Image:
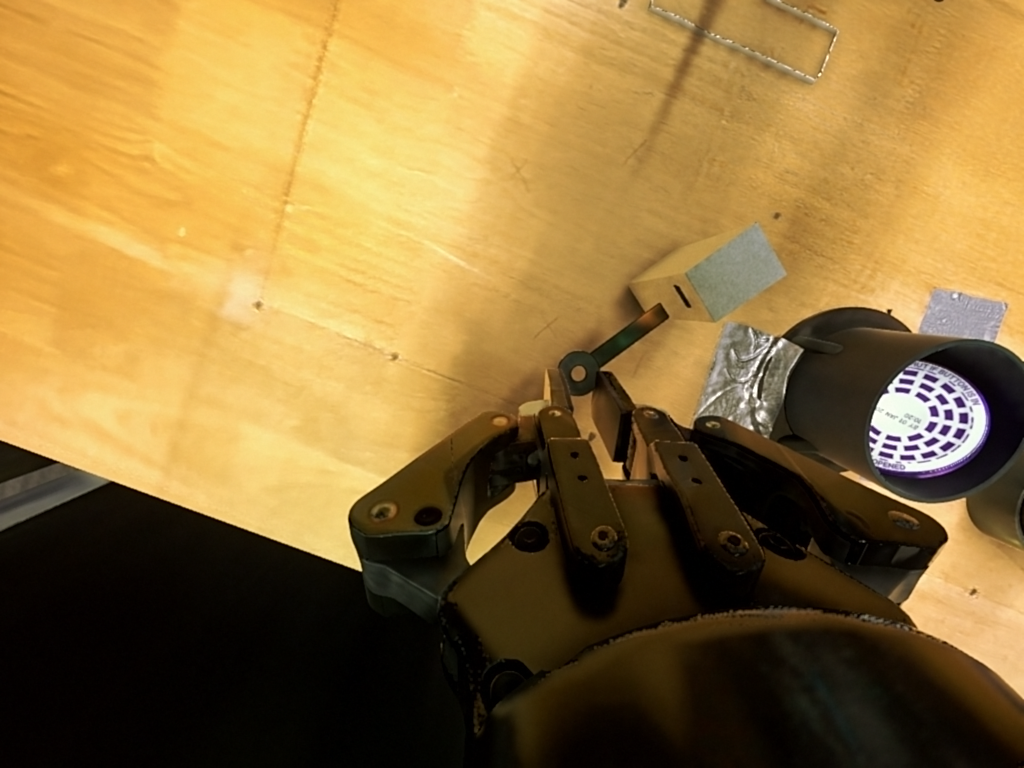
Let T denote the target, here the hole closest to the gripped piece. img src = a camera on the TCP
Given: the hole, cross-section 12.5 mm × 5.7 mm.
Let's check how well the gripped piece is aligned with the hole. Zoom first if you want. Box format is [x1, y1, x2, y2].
[600, 210, 760, 370]
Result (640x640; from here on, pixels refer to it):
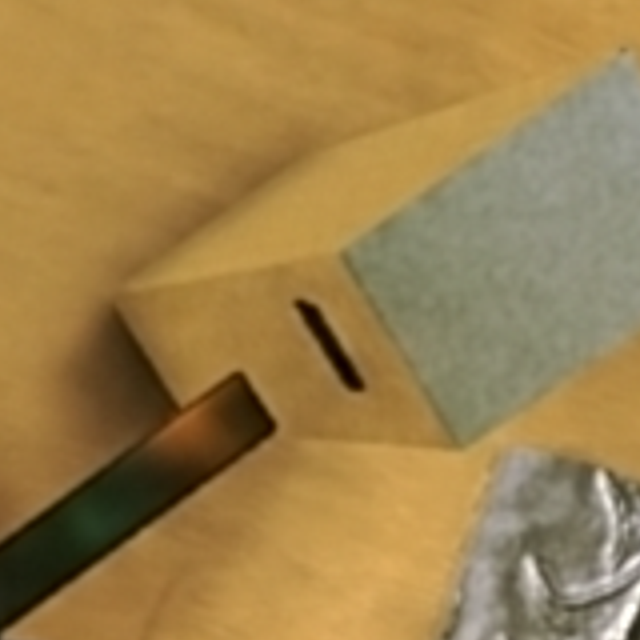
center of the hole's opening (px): [330, 345]
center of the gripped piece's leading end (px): [261, 398]
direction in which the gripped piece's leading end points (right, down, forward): [0.80, -0.60, -0.07]
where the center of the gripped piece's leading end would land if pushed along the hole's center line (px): [360, 328]
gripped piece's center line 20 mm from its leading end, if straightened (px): [101, 508]

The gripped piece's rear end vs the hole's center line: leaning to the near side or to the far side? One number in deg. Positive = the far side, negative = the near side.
-2

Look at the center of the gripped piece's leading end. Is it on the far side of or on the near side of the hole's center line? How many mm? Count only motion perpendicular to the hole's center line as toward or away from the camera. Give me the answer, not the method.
9.8 mm to the near side

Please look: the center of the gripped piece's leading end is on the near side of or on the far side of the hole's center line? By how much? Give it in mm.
9.8 mm to the near side

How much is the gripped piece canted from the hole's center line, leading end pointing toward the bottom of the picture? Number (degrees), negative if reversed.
-2
